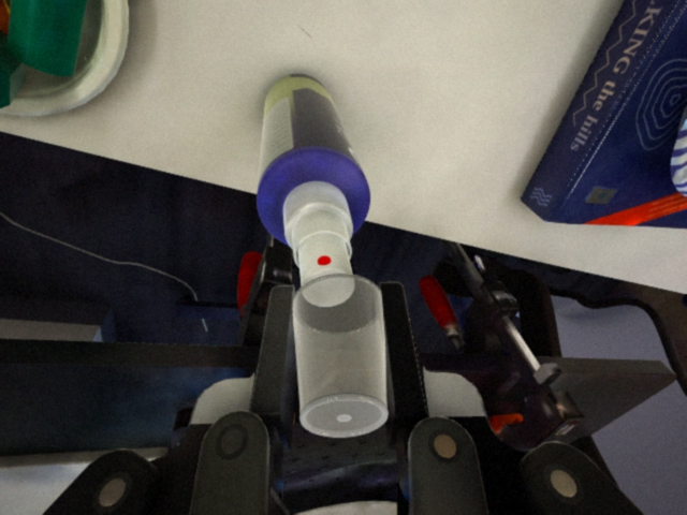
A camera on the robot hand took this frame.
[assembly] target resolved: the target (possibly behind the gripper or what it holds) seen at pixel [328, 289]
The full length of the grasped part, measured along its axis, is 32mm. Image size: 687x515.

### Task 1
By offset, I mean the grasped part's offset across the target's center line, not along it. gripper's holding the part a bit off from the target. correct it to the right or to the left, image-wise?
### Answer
to the left
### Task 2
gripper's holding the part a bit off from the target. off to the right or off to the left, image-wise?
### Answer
to the right
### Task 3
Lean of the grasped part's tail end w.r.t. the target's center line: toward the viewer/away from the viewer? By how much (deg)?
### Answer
0°
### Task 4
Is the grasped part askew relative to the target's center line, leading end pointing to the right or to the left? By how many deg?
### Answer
6° right
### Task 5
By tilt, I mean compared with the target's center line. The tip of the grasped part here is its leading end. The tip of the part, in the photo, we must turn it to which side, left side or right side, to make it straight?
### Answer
left
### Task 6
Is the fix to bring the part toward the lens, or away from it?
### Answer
Away from the lens, 7 mm.
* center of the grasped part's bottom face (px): [338, 305]
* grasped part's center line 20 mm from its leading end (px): [341, 370]
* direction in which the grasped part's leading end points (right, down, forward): [-0.05, -0.66, 0.75]
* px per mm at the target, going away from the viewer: 2.1
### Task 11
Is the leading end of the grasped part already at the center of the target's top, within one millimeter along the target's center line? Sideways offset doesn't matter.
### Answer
no
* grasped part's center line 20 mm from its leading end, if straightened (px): [350, 369]
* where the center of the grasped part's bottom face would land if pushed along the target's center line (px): [332, 273]
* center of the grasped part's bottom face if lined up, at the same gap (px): [334, 322]
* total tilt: 6°
